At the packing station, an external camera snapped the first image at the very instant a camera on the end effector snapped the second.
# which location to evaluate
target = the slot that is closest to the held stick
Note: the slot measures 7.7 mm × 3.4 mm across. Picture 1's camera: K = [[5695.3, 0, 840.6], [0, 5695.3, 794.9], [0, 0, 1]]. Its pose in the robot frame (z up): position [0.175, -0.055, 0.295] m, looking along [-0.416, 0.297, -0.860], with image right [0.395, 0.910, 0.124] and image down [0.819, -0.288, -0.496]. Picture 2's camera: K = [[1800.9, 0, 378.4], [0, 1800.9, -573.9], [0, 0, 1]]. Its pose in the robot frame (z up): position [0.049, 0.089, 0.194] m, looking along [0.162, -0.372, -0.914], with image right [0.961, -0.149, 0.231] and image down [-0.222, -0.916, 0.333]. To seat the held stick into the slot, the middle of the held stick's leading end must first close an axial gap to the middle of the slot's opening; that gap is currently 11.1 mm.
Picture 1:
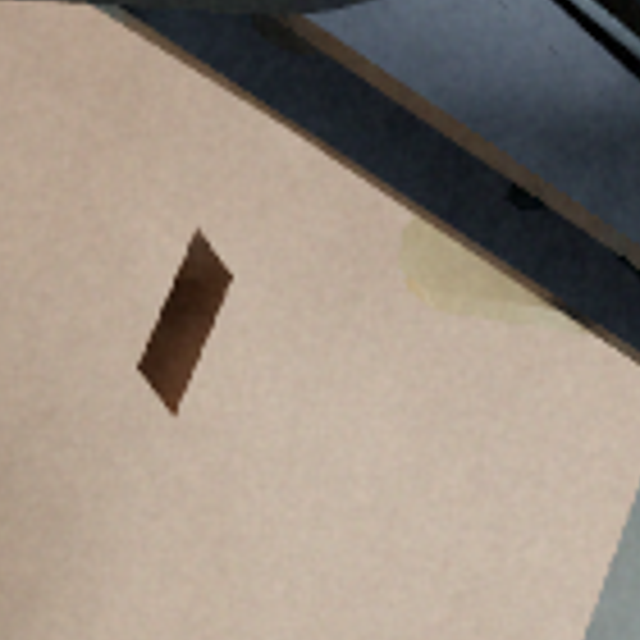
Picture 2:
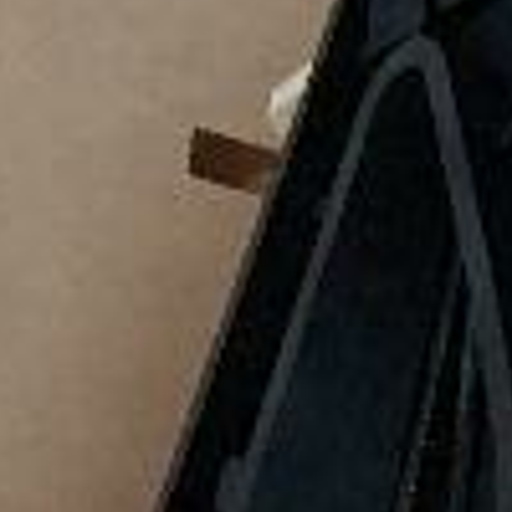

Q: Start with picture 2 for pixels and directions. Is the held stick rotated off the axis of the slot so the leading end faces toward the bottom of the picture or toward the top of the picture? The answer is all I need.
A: down
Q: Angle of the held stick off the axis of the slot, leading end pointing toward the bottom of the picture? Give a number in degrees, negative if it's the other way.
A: 4
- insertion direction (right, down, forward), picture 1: [-0.89, 0.00, 0.46]
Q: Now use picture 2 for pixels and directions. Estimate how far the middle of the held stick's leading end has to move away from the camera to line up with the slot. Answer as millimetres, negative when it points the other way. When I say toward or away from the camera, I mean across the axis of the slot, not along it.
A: 3.0
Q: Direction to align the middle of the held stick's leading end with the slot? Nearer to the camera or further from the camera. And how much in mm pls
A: 3.0 mm further
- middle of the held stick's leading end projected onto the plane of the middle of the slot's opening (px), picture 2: (205, 183)
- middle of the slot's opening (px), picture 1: (185, 322)
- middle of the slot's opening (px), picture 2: (238, 164)
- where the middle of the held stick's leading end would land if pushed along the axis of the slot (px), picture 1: (184, 250)
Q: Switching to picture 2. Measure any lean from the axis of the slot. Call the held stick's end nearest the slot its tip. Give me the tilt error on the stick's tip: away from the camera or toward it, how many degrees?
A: Toward the camera, 10°
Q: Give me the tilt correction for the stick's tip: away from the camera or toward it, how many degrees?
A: Away from the camera, 10°
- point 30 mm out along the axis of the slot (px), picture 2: (490, 7)
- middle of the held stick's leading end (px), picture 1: (407, 239)
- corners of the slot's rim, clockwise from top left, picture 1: (197, 226), (233, 277), (174, 418), (136, 367)
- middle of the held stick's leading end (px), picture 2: (288, 130)
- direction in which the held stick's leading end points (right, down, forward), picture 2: [-0.61, 0.63, 0.47]
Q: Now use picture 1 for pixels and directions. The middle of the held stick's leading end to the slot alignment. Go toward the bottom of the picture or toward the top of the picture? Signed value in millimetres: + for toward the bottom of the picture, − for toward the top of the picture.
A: 3.0
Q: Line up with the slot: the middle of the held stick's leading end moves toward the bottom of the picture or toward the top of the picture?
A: down
